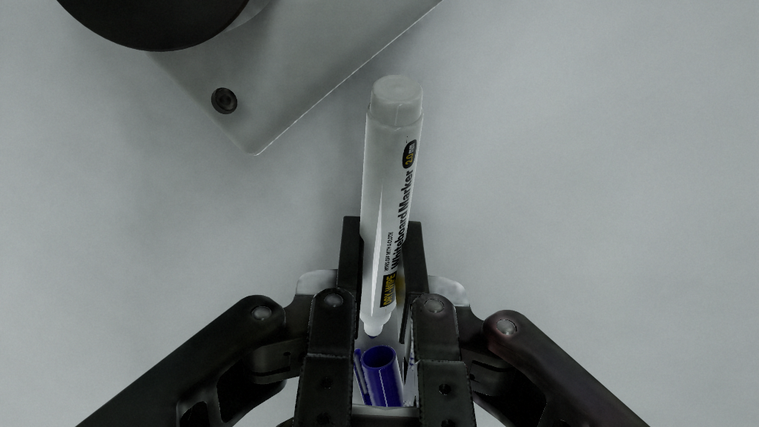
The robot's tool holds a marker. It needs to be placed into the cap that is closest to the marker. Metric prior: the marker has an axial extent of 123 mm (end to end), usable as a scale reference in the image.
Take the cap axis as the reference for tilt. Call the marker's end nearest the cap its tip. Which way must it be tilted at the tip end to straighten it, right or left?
right
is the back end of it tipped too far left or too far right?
right
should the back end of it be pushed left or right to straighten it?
left
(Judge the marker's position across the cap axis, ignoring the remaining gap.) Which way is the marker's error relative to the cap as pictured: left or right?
Left
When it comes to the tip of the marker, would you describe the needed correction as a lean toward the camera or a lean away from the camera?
Toward
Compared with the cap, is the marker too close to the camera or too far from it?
Too close
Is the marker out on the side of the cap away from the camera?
No
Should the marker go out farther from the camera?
Yes
